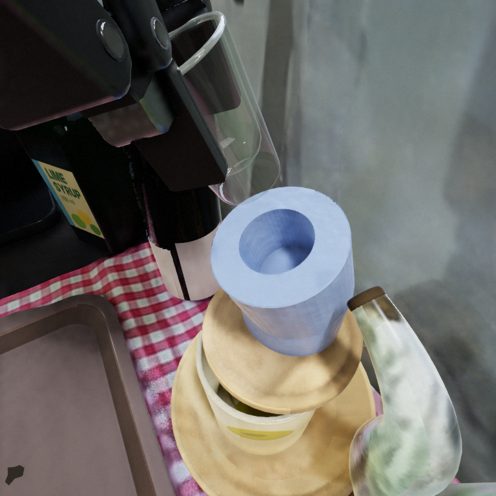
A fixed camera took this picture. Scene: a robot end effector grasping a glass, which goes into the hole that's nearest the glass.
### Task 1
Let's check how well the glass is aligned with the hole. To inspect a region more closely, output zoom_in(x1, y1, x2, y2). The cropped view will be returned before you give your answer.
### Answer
zoom_in(140, 40, 430, 330)
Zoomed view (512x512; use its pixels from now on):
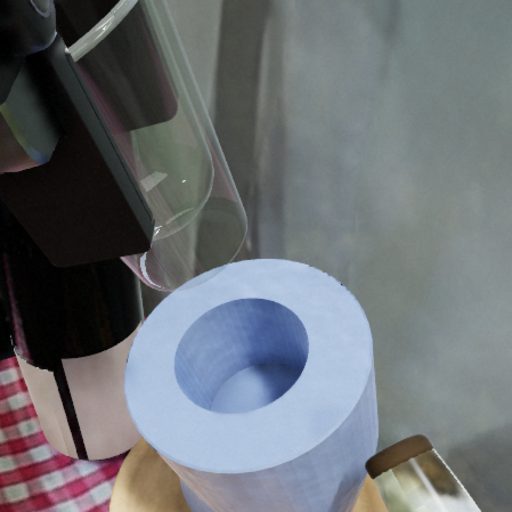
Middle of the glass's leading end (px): (193, 247)
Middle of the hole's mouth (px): (238, 352)
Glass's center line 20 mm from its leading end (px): (153, 185)
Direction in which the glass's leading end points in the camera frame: [0.44, 0.51, 0.73]
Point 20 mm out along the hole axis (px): (217, 305)
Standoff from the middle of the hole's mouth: 22.8 mm
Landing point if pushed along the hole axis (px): (218, 303)
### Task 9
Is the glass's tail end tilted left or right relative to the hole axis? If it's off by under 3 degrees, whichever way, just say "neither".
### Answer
Left
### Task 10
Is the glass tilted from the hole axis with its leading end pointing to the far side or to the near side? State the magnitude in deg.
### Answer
Near side, 3 degrees
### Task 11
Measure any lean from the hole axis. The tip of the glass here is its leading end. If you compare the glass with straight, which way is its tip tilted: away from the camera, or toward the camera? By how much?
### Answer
Toward the camera, 3 degrees
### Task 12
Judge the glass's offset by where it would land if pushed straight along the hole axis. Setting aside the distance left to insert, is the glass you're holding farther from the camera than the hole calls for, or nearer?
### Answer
Farther
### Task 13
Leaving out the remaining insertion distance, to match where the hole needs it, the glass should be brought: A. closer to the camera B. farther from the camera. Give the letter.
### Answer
A
